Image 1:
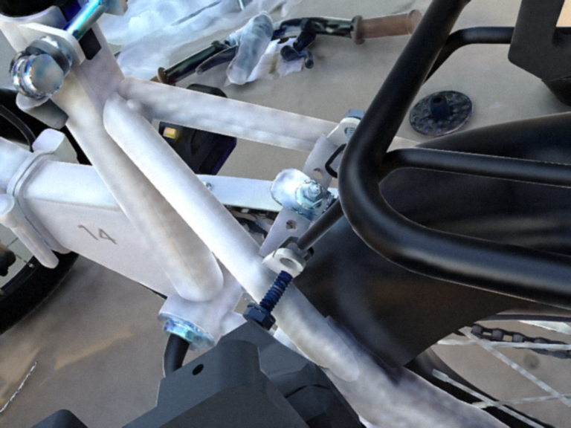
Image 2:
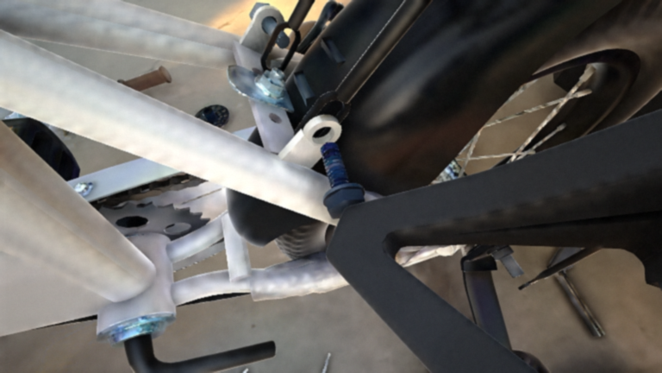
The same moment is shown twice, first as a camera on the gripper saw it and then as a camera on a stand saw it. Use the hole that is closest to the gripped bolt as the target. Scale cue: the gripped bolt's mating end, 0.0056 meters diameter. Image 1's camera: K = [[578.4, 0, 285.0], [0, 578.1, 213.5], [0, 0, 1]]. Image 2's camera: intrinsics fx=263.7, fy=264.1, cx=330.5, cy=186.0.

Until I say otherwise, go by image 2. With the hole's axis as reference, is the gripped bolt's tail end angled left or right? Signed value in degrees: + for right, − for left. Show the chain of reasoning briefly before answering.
Leading end at [329, 148]
20 mm back along its center line: [346, 204]
If it were straight, that would be at [355, 201]
The difference has a component of 10.0 px left
At about 3.69 px/mm, that's 10.0 / 3.69 = 2.7 mm
Its tail end leans asin(2.7 / 20) = 8° that way, so its leading end points right
=> -8

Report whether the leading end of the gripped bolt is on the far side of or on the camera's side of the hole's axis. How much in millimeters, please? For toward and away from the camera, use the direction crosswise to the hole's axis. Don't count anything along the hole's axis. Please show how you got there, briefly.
Image 2: leading end at [329, 148], hole at [323, 135]
Image 1: leading end at [287, 274], hole at [288, 263]
Let g be the gap along the axis, d the offset away from image 2's camera, and s the offset to the right in image 2
s ≈ -0.3 mm
In image 2 it looks 4.3 mm out along the axis: 0.76 g + 0.65 d = 4.3
In image 1 it looks 1.5 mm across the axis (right is positive): 0.74 d + 0.67 s = 1.5
Solving: g = 3.7 mm, d = 2.3 mm
=> 2.3 mm to the far side
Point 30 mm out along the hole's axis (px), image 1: [253, 333]
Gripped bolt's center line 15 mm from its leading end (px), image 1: [265, 307]
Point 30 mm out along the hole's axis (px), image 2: [365, 217]
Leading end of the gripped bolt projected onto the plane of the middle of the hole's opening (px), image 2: [324, 140]
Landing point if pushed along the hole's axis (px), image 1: [291, 266]
